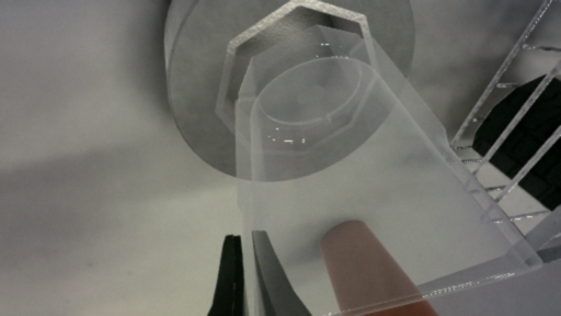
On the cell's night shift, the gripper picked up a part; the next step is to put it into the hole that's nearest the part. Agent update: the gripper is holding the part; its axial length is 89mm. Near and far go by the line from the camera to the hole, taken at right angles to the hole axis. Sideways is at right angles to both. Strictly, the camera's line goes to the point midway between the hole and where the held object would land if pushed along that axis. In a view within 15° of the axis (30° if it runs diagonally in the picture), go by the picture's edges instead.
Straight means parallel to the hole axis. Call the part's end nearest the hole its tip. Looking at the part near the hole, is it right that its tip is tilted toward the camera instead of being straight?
Yes
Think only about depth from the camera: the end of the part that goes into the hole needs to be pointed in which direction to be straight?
Away from the camera
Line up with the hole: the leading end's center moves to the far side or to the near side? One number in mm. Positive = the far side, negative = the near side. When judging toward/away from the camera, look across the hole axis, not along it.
7
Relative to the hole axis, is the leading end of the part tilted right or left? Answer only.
right
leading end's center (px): x=308, y=89
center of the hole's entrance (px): x=301, y=91
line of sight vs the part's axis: 51 deg
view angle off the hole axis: 36 deg
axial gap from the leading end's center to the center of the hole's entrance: 11 mm
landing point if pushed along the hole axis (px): x=300, y=77
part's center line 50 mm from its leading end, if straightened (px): x=364, y=161
